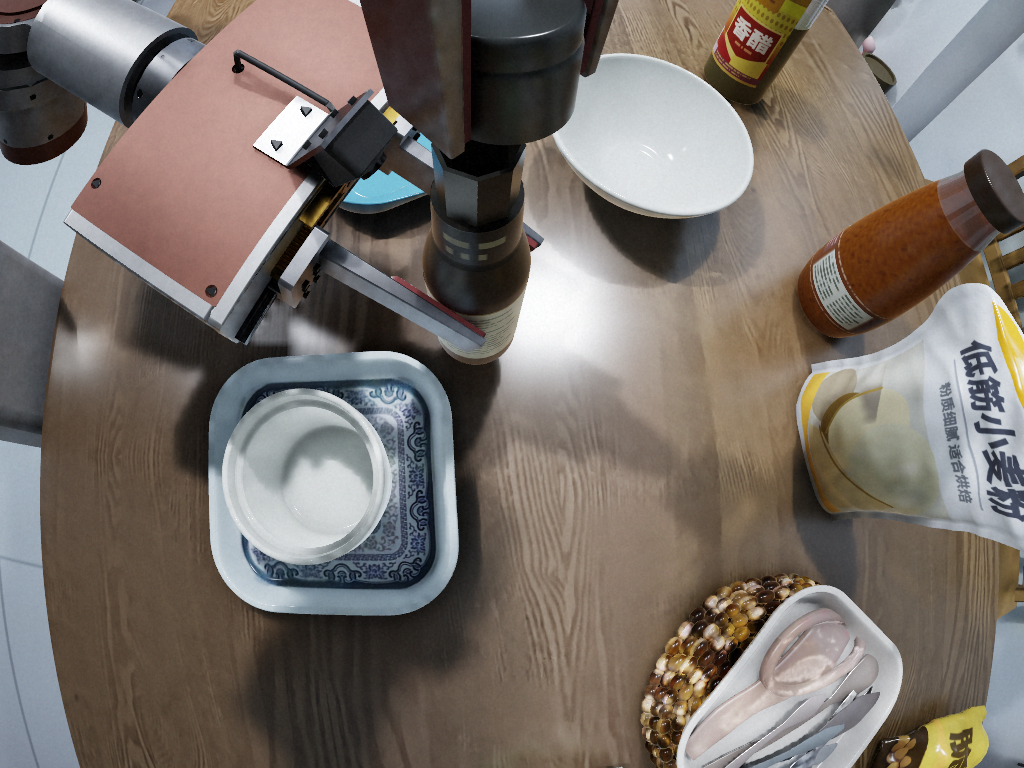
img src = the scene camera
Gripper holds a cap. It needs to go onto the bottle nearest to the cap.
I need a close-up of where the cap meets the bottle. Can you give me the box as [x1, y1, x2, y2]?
[340, 0, 740, 400]
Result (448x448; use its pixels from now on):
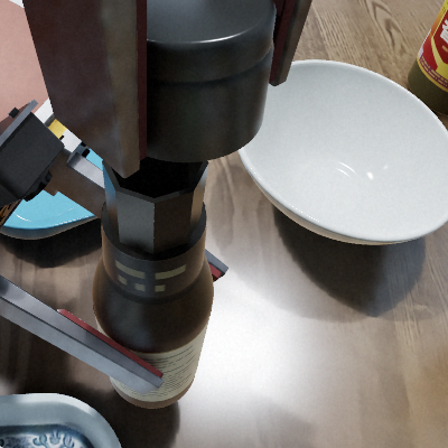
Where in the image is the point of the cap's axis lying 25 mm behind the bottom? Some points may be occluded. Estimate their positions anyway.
(186, 6)
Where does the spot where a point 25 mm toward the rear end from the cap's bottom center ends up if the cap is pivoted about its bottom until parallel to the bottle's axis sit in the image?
(195, 10)
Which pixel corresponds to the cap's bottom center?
(186, 107)
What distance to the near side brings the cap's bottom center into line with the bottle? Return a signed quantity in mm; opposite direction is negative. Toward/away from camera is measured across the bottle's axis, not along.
-5.7
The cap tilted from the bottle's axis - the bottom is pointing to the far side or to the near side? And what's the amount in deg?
near side, 3°
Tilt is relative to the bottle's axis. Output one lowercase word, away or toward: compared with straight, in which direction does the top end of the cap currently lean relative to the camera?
away
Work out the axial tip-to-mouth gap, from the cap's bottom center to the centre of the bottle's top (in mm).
25.1 mm
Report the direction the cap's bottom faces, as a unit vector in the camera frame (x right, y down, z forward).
[-0.01, 0.26, 0.97]
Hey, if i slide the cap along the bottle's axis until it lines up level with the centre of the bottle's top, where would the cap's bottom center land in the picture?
(179, 180)
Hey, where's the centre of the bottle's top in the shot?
(155, 161)
